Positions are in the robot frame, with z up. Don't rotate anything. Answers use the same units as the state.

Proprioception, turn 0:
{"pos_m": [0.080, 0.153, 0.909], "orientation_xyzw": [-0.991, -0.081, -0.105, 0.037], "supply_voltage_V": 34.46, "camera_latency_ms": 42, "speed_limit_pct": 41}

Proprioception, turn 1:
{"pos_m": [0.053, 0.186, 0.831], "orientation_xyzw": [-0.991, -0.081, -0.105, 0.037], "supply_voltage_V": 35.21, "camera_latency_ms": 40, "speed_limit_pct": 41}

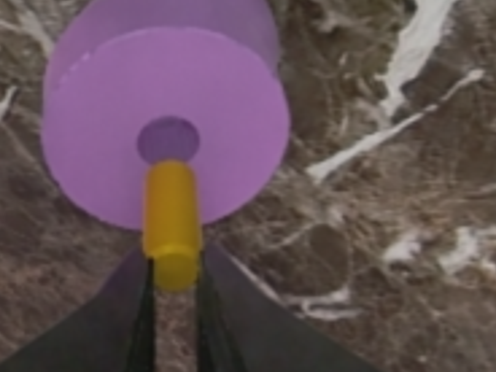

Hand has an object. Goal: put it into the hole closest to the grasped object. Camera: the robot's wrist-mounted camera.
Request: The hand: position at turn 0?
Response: [0.080, 0.153, 0.909]
